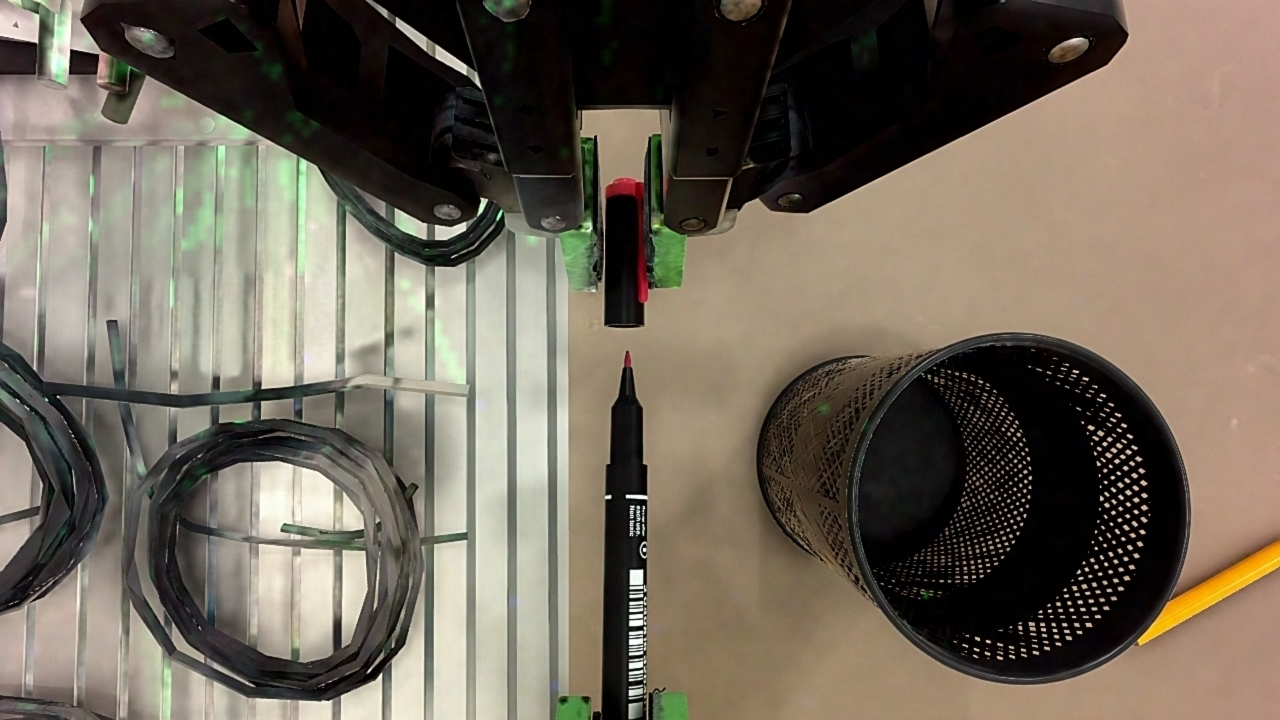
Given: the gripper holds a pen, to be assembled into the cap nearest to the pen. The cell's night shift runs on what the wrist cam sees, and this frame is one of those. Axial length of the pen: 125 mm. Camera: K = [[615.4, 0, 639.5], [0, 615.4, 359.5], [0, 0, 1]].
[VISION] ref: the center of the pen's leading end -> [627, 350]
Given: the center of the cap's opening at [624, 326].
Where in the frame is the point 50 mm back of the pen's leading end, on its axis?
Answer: [625, 542]
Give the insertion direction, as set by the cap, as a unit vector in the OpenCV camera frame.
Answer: [0.00, -1.00, 0.04]
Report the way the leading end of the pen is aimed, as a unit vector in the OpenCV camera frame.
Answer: [0.00, -0.96, 0.28]
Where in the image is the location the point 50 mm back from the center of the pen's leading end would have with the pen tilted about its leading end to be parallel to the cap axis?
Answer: [627, 536]
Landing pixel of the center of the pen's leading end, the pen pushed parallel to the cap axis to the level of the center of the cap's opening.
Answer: [627, 327]
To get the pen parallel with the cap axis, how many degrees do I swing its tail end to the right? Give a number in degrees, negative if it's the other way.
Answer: 0
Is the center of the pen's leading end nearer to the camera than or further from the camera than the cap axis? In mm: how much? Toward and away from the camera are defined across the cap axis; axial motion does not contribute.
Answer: Unclear from this view: probably between 2.0 mm nearer and 9.0 mm further. I'd look again from closer, or from another side.
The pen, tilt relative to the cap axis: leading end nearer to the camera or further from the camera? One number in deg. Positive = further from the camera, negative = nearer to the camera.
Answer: +14
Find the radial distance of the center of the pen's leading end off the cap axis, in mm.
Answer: 4.0 mm
